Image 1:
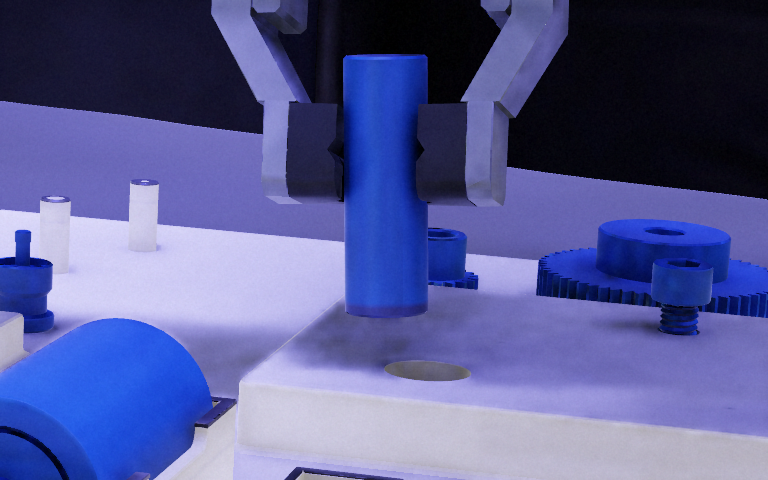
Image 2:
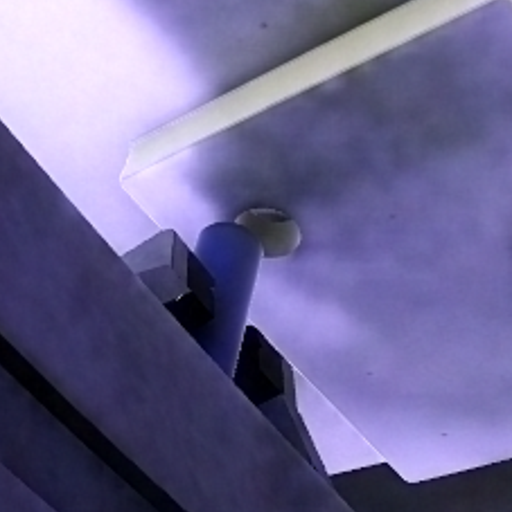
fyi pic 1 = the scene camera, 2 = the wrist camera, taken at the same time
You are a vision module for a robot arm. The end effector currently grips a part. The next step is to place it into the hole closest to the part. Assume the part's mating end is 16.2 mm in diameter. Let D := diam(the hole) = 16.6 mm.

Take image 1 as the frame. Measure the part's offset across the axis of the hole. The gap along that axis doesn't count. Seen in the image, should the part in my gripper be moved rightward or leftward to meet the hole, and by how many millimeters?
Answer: Rightward, 8.6 mm
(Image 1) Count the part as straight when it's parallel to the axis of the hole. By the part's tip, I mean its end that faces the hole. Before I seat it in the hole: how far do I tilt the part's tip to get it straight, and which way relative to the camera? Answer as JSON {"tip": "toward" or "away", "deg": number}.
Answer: {"tip": "away", "deg": 4}
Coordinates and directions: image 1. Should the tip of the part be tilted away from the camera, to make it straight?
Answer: Yes
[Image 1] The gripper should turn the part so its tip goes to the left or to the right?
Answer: So the tip goes to the left.
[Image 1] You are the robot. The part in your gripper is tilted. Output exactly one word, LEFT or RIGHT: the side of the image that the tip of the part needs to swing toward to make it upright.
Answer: LEFT
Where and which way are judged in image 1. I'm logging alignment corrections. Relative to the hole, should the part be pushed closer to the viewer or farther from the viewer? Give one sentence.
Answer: It should be pushed farther from the viewer.
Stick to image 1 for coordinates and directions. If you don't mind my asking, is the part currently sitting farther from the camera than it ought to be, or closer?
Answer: closer
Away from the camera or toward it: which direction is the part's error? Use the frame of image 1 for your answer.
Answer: Toward the camera.
